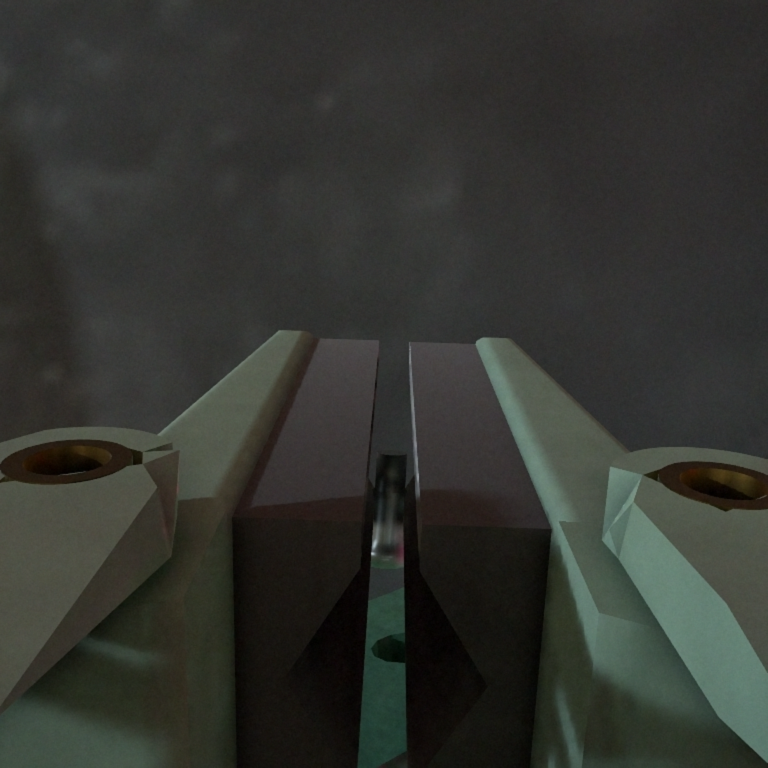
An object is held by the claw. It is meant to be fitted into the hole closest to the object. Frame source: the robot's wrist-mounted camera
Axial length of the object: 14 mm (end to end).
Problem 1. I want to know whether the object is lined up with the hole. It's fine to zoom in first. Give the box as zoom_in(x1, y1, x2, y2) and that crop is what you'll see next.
zoom_in(250, 448, 570, 768)
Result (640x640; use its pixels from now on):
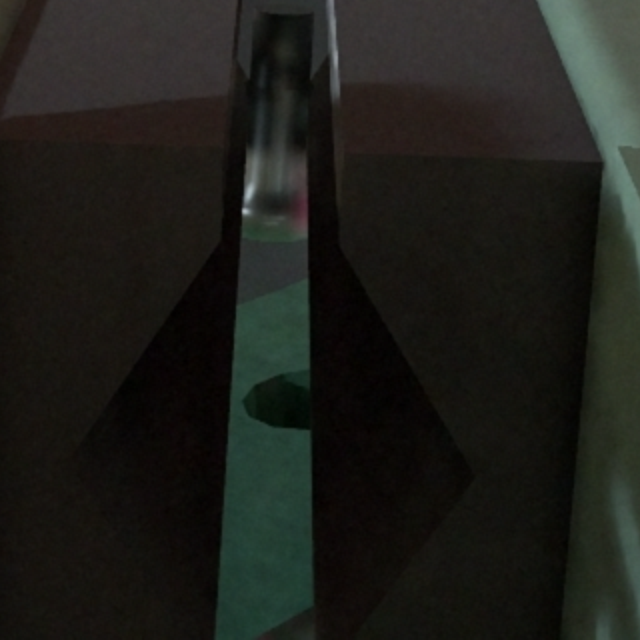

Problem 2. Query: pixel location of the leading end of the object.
(271, 232)

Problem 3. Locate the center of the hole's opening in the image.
(312, 397)

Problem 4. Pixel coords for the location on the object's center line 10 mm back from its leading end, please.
(280, 67)

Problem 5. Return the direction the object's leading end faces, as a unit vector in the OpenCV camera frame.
[-0.05, 0.99, 0.09]

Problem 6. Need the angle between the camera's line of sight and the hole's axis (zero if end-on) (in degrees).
66°

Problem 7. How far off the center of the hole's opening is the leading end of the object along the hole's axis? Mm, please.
9.8 mm

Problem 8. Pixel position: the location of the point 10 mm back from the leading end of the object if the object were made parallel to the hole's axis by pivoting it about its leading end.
(258, 69)

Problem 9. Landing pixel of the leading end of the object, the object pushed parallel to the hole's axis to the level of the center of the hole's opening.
(284, 388)

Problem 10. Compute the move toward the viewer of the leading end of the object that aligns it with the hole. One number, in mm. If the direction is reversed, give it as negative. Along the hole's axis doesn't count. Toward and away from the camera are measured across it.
1.6

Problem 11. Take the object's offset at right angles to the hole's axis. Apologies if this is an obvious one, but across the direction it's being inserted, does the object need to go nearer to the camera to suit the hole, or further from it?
nearer

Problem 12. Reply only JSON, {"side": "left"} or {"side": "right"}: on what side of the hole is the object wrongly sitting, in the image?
{"side": "left"}

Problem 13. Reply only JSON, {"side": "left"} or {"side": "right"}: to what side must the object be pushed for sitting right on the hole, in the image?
{"side": "right"}

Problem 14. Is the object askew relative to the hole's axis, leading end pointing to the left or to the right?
left

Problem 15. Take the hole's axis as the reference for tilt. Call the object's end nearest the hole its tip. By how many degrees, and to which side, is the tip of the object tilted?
7° to the left
